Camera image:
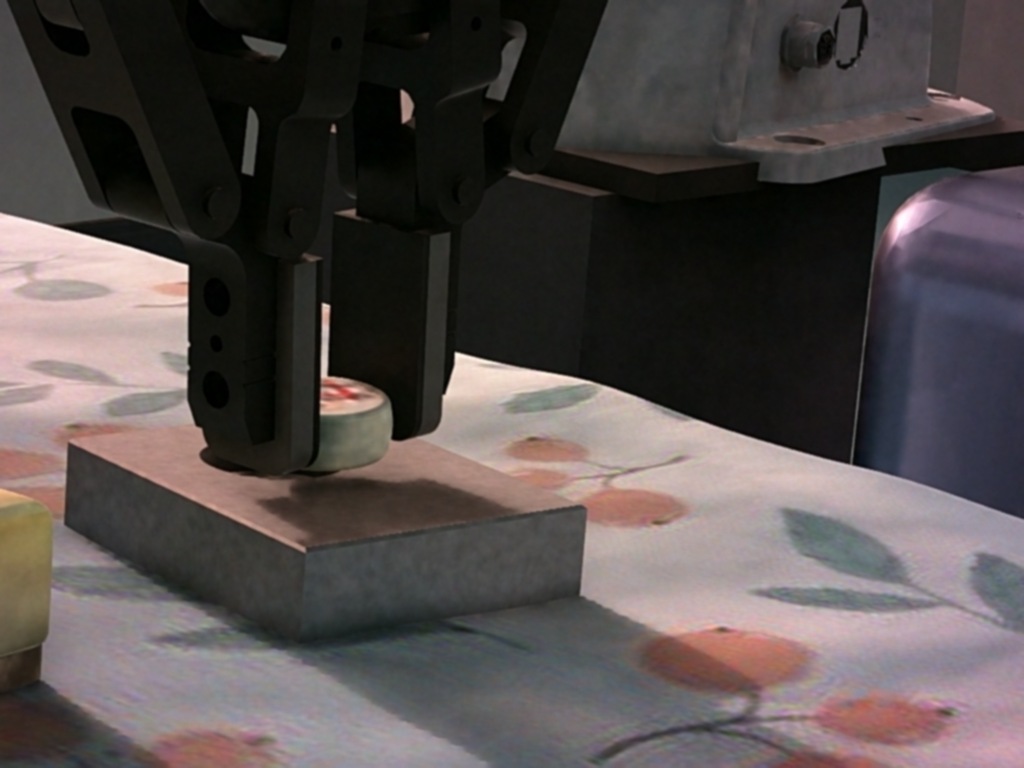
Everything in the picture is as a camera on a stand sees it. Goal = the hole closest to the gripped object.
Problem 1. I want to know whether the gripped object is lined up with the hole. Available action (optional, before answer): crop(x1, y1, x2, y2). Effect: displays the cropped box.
crop(140, 250, 580, 690)
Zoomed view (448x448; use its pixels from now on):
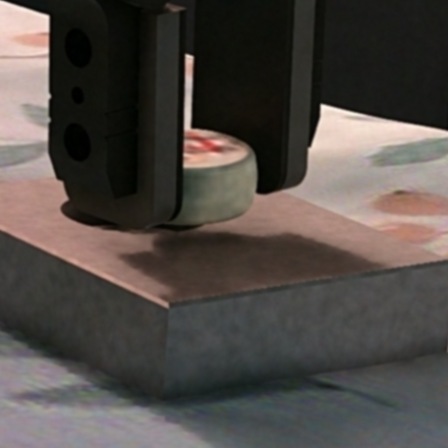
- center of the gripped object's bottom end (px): (182, 204)
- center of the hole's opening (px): (135, 212)
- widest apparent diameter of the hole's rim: 150 px
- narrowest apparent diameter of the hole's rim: 40 px
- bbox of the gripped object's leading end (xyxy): [112, 181, 252, 227]
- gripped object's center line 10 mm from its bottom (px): (185, 148)
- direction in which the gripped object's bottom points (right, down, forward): [-0.06, 0.95, 0.30]
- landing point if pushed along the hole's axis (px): (181, 226)
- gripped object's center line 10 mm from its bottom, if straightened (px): (186, 147)
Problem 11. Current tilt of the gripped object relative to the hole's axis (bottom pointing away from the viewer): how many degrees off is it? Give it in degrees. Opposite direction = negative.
+3
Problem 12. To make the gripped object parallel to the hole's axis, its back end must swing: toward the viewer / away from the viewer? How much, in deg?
3° away
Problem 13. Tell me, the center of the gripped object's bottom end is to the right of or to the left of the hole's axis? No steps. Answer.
right
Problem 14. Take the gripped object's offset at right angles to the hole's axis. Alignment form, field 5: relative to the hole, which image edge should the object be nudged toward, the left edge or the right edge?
Left edge
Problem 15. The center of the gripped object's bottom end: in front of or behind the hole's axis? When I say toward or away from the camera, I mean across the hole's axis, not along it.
in front
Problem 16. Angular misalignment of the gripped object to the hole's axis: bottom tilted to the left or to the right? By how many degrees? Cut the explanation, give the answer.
1° right
